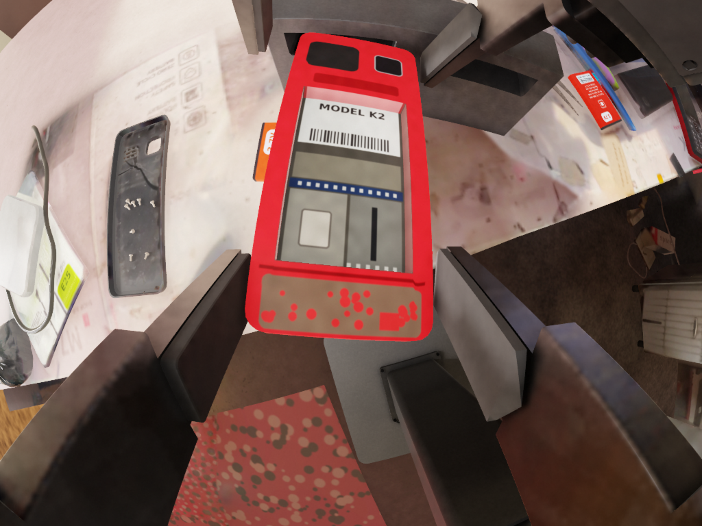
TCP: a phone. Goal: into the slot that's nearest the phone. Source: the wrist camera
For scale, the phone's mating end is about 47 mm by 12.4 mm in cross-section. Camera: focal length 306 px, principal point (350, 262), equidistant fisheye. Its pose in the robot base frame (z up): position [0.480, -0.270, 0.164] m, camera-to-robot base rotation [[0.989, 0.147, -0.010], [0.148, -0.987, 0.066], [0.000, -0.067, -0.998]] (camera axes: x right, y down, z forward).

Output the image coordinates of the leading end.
(356, 50)
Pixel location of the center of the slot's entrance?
(339, 46)
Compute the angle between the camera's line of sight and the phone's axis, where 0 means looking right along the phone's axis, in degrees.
35°
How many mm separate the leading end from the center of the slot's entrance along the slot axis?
11 mm
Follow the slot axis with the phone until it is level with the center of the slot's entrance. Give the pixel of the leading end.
(359, 34)
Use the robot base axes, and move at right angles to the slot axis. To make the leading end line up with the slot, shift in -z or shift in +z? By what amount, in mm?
-z, 10 mm
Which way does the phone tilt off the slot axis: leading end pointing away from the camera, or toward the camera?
away
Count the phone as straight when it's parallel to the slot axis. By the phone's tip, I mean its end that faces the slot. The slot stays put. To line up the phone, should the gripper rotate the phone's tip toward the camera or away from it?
Rotate the tip 13° toward the camera.
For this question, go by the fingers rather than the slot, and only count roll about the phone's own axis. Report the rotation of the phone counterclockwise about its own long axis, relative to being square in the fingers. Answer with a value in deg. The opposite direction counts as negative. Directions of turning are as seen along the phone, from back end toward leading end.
-10
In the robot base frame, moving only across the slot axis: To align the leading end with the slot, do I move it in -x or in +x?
-x
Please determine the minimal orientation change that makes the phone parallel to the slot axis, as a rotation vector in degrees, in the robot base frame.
[12, 0, -6]
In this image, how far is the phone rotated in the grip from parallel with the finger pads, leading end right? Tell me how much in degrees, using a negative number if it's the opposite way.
4
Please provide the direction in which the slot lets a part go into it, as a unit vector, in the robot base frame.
[0.00, 1.00, 0.00]
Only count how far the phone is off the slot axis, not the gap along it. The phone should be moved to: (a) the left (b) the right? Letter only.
a
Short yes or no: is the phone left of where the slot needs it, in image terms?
No
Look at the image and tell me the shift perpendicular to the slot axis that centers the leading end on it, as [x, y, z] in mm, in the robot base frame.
[-9.3, 0.0, -10.1]
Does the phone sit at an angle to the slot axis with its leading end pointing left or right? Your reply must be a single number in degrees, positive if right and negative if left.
-4
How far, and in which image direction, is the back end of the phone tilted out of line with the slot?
4° to the right
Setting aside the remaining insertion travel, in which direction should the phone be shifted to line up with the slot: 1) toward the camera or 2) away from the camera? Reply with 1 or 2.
2
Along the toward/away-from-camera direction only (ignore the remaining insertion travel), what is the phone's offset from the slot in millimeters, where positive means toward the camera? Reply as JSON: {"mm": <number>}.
{"mm": 11}
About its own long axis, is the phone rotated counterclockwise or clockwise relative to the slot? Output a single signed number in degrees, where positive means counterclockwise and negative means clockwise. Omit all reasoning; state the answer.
-10
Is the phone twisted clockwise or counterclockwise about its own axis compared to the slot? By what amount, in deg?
clockwise, 10°
